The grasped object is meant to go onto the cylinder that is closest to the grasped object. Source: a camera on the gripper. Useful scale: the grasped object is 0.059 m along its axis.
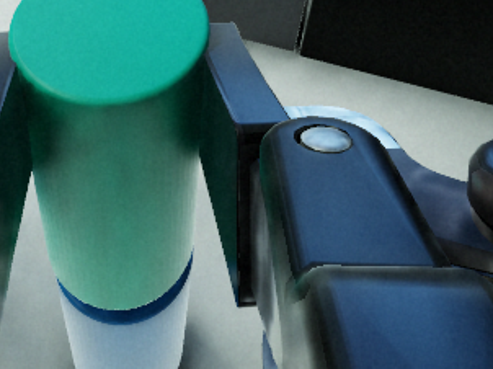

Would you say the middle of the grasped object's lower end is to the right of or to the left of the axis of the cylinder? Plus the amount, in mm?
0.3 mm left

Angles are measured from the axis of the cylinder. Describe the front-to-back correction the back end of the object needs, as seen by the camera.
Leaning toward the camera

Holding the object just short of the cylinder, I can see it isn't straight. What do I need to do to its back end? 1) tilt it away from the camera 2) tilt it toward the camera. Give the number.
2

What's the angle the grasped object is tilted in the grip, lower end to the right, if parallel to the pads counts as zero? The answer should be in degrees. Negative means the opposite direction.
1

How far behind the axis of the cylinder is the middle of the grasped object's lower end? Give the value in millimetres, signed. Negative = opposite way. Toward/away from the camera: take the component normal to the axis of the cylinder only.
-0.8

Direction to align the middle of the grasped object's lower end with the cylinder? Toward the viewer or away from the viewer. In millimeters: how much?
0.8 mm away

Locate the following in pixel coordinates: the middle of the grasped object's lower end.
(120, 230)

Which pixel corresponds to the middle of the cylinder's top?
(122, 241)

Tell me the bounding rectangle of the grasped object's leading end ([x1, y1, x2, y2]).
[46, 163, 194, 311]

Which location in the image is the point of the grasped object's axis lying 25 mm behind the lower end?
(116, 156)

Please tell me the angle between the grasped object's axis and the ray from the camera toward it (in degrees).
27

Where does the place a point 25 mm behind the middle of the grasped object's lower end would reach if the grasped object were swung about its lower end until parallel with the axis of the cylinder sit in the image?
(116, 166)

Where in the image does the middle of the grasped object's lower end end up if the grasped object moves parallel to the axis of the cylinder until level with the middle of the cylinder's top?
(121, 245)

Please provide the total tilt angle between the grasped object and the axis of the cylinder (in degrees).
4
